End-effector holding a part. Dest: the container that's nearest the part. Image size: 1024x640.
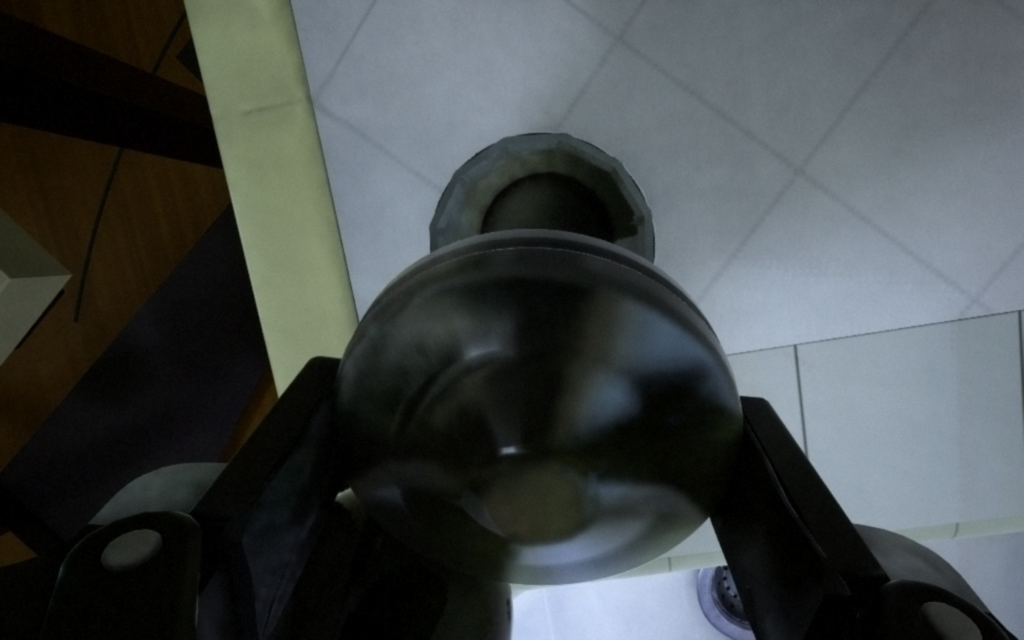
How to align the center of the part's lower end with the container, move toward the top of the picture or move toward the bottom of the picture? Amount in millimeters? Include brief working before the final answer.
Leading end at x=533, y=405, container at x=541, y=248
Gap along the axis ≈ 51.3 mm
Pushed straight on, it lands at x=538, y=349
Its miss has a component of 100.4 px toward the bottom of the picture
Scale that way ≈ 3.64 px/mm
Offset = 100.4 / 3.64 = 27.6 mm
So: up, 27.6 mm
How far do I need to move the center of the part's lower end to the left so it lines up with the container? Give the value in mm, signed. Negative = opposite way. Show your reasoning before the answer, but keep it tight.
Leading end at x=533, y=405, container at x=541, y=248
Gap along the axis ≈ 51.3 mm
Pushed straight on, it lands at x=538, y=349
Its miss has a component of 1.7 px to the left
Scale that way ≈ 3.67 px/mm
Offset = 1.7 / 3.67 = 0.5 mm
So: -0.5
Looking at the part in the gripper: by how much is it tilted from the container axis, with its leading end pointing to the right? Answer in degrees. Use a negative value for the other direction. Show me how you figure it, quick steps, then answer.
Leading end at x=533, y=405
20 mm back along its center line: x=531, y=486
If it were straight, that would be at x=530, y=447
The difference has a component of 1.2 px to the right
At about 6.74 px/mm, that's 1.2 / 6.74 = 0.2 mm
Its rear end leans asin(0.2 / 20) = 1° that way, so its leading end points to the left
So: -1
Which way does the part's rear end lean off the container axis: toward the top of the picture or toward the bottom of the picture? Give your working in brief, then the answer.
Leading end at x=533, y=405
20 mm back along its center line: x=531, y=486
If it were straight, that would be at x=530, y=447
The difference has a component of 43.0 px toward the bottom of the picture
At about 6.38 px/mm, that's 43.0 / 6.38 = 6.7 mm
Its rear end leans asin(6.7 / 20) = 20° that way, so its leading end points toward the top of the picture
So: down
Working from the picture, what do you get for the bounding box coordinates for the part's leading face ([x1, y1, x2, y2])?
[348, 228, 724, 534]
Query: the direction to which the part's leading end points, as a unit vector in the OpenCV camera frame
[0.05, -0.47, 0.88]
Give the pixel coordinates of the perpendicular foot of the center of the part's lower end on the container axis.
x=537, y=254
